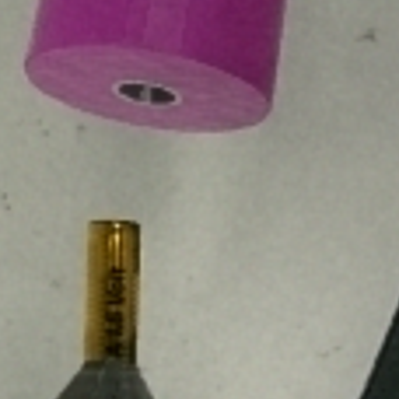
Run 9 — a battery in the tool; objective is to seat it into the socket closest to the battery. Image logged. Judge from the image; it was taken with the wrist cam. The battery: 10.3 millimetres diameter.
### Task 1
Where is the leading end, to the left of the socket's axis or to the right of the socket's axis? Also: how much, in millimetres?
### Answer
left, 1.9 mm

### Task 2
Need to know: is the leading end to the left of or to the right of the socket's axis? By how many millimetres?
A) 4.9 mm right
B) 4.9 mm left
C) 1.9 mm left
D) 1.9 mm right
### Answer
C

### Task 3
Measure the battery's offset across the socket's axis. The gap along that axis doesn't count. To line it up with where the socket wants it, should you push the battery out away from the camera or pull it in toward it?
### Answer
Push out

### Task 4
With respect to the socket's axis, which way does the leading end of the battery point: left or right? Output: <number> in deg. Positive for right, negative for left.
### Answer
-8

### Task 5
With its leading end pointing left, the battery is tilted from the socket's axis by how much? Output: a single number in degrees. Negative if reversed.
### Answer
8
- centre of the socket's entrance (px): (146, 94)
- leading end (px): (114, 221)
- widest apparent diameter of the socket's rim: 60 px
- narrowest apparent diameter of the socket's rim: 18 px
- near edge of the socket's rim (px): (148, 84)
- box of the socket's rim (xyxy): [117, 83, 176, 104]
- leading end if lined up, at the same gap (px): (122, 230)
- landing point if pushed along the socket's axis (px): (140, 78)
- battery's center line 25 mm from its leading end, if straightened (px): (91, 352)
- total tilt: 9°
